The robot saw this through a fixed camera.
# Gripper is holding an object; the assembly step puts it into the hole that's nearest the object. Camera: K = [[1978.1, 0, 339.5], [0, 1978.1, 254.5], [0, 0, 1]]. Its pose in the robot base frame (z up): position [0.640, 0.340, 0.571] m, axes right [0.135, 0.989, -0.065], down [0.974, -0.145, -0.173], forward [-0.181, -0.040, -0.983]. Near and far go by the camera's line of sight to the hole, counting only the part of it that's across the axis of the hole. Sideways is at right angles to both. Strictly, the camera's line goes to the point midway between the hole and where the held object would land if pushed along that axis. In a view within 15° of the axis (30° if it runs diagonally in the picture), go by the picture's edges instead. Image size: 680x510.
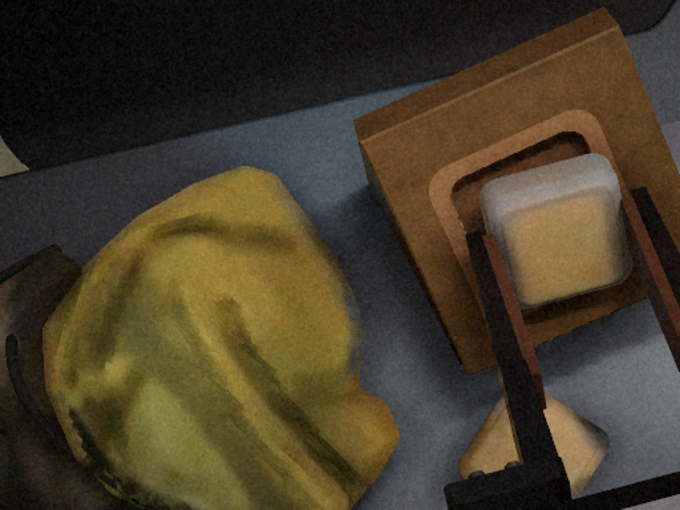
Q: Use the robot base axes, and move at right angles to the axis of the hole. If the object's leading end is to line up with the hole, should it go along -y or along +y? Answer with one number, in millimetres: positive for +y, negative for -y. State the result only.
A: -2.6
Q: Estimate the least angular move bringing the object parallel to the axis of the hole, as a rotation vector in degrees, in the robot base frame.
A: [2, -8, -1]
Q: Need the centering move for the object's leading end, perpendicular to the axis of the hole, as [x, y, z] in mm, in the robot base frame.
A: [-0.2, -2.6, 0.3]
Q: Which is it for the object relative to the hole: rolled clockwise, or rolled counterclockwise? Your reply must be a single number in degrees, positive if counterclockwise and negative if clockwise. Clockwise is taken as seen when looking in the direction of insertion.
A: -11
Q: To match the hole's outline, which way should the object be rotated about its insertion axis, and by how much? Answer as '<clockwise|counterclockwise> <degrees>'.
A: counterclockwise 11
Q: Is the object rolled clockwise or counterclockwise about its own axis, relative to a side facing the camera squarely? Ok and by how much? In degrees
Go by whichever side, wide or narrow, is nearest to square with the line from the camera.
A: 12° clockwise
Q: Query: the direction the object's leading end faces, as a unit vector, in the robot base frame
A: [-0.64, -0.09, -0.76]
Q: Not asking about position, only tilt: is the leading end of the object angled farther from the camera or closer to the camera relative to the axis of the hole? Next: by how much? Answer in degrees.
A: 8° closer
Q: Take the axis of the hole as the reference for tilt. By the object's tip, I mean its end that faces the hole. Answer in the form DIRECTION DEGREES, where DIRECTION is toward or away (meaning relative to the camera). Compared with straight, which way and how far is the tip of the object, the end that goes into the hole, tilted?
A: toward 8
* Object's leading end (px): (552, 222)
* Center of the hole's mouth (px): (539, 217)
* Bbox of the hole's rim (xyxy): [443, 123, 632, 308]
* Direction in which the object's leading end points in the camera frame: [-0.13, -0.48, 0.87]
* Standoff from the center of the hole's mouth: 3.8 mm
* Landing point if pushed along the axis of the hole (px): (549, 217)
